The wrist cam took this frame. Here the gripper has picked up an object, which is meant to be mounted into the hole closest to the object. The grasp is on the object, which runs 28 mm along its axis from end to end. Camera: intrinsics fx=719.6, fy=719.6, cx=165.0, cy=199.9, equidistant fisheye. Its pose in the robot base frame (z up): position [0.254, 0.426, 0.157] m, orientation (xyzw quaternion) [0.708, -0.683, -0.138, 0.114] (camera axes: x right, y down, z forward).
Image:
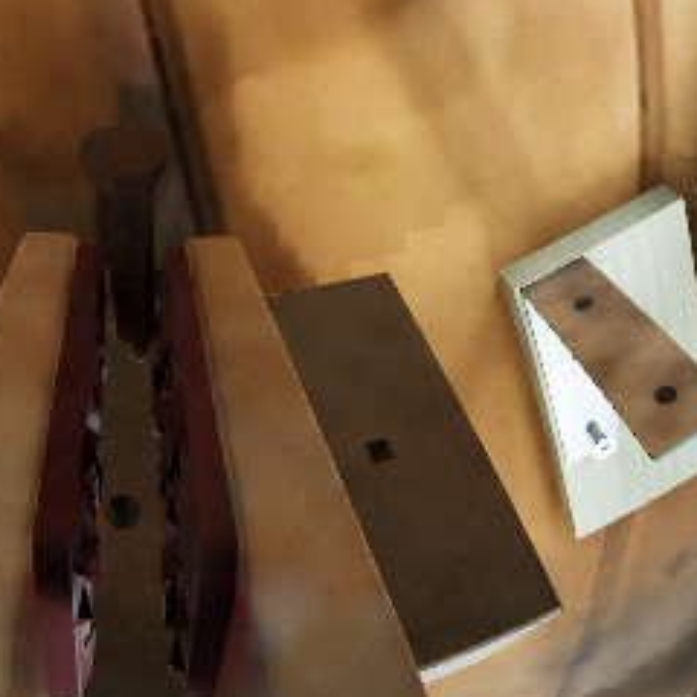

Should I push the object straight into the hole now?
No. Tilt the object's rear end 5° towards the camera, pivoting on its leading end. Shift the object 3.0 mm left and 7.7 mm towards the camera. Then slide it straight in.
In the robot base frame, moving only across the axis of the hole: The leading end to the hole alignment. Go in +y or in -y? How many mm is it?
+y, 2.0 mm
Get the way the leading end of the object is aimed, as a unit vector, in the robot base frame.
[-0.96, -0.03, -0.29]
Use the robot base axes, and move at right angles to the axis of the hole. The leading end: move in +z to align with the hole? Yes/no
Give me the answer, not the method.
yes
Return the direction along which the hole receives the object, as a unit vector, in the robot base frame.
[-0.93, 0.00, -0.37]
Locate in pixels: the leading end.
(138, 359)
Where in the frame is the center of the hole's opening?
(122, 511)
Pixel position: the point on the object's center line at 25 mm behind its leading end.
(125, 173)
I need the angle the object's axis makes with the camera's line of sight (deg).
40°
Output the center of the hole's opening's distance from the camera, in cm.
9.8 cm
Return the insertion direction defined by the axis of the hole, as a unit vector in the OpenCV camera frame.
[-0.01, 0.74, 0.67]
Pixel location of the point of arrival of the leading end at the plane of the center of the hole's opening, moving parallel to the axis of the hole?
(141, 459)
